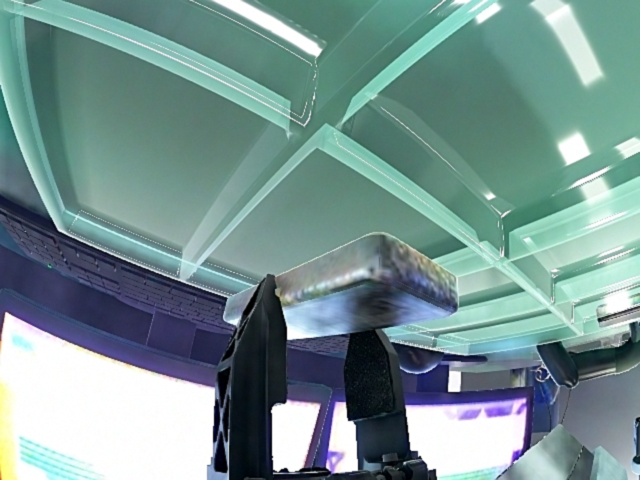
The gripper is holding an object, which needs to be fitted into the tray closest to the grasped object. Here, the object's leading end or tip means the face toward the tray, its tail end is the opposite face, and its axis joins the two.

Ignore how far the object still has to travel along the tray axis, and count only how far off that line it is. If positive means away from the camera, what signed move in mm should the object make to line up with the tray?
+6.4 mm

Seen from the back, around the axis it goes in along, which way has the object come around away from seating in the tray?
Clockwise

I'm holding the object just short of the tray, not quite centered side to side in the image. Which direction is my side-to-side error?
Rightward.

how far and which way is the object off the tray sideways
9.5 mm right

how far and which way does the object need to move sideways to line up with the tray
9.5 mm left
